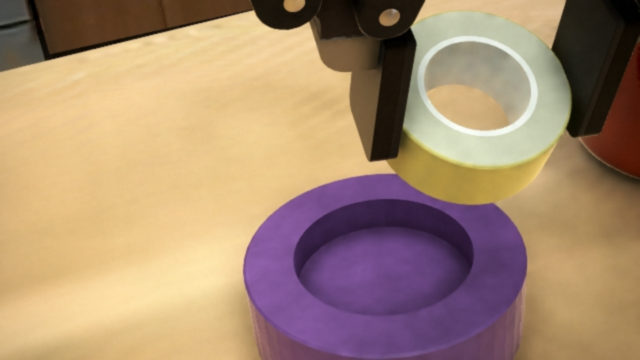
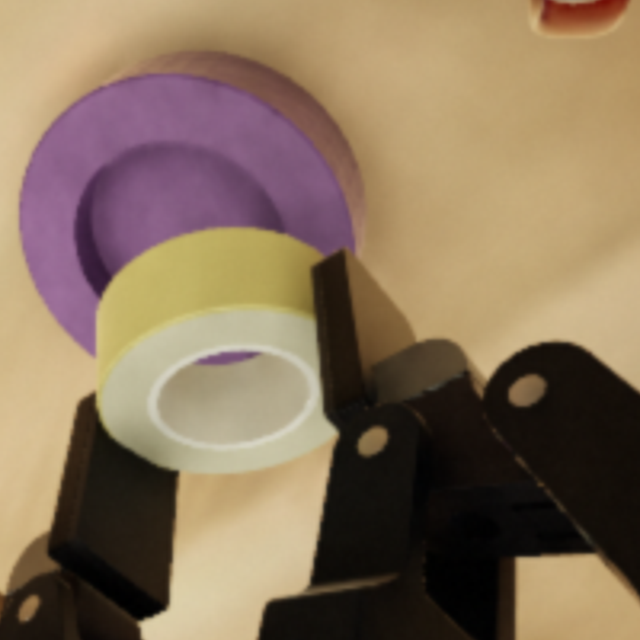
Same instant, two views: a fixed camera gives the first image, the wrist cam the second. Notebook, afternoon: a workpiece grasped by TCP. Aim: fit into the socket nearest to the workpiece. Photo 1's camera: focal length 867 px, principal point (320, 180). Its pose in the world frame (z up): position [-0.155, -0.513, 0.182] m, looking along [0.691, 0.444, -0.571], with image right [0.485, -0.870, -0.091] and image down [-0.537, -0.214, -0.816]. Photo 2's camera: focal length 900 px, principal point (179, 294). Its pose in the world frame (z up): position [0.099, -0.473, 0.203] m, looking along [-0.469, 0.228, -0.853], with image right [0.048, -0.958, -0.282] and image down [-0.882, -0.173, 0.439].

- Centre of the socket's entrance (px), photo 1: (382, 252)
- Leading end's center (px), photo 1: (460, 126)
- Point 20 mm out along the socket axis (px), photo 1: (379, 195)
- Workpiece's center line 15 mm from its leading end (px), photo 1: (474, 92)
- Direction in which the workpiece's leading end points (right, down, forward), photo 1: [-0.08, 0.48, 0.87]
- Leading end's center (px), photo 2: (221, 319)
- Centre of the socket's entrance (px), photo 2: (178, 249)
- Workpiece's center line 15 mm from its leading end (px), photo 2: (231, 385)
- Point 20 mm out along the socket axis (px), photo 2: (151, 286)
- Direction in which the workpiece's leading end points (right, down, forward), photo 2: [-0.07, -0.72, 0.69]
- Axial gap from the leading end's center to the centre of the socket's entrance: 41.8 mm
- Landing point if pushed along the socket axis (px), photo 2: (268, 231)
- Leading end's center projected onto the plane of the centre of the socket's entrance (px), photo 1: (460, 253)
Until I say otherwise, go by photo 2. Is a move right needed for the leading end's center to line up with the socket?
No
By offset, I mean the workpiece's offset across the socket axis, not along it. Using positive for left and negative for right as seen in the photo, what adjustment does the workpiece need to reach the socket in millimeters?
+20.5 mm
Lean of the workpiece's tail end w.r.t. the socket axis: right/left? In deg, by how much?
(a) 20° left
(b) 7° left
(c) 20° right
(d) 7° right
c
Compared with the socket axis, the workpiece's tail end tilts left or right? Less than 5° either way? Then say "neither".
Right
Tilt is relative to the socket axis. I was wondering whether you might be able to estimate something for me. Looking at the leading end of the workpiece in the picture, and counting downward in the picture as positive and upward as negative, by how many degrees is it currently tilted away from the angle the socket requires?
-19°
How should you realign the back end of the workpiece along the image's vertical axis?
Tilt it up
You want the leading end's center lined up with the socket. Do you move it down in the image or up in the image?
Down
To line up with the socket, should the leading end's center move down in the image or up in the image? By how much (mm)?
Down, 6.9 mm
